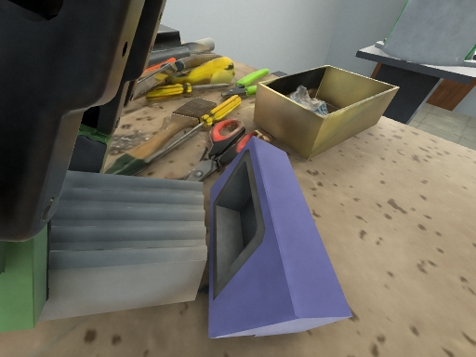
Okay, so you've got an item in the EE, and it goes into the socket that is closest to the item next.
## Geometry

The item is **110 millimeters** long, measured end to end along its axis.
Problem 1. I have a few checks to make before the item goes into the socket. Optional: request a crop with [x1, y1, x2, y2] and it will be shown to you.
[50, 67, 340, 357]
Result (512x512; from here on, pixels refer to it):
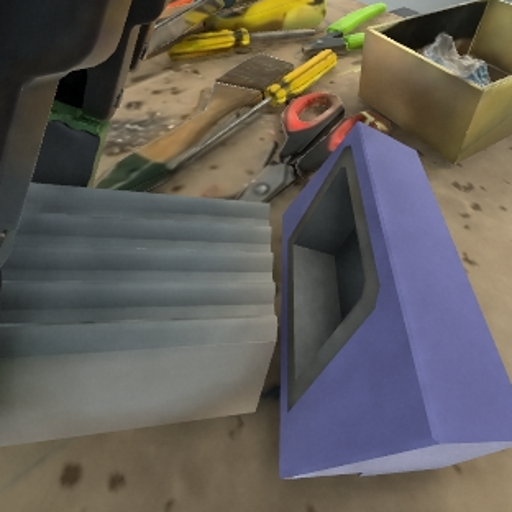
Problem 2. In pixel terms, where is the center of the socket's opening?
(322, 263)
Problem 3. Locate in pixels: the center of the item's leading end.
(262, 300)
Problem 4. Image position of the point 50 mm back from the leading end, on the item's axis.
(4, 304)
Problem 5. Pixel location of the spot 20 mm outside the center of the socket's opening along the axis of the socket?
(242, 242)
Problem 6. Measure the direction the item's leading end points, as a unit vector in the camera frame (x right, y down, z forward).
[0.93, 0.09, 0.35]
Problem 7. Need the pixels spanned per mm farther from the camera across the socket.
2.0
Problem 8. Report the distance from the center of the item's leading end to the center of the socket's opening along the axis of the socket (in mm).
8.1 mm
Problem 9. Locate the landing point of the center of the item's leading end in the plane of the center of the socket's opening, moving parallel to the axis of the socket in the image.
(291, 305)
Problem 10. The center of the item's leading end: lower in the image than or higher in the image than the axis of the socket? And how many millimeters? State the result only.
Lower, 11.5 mm
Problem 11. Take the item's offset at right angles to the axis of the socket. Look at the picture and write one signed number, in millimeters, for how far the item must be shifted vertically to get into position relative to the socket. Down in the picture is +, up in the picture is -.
-11.5 mm
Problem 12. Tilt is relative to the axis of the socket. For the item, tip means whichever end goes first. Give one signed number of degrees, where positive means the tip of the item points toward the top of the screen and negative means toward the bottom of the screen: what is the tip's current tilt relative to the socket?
12
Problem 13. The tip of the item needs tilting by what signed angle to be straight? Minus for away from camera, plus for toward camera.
-10°
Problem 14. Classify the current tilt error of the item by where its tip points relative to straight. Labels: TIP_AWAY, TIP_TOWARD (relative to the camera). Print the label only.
TIP_TOWARD
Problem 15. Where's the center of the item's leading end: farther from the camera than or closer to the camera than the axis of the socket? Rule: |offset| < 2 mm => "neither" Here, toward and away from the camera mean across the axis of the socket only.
Farther
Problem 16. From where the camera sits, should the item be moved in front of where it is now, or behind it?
in front
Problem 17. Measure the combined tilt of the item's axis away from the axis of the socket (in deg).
15°
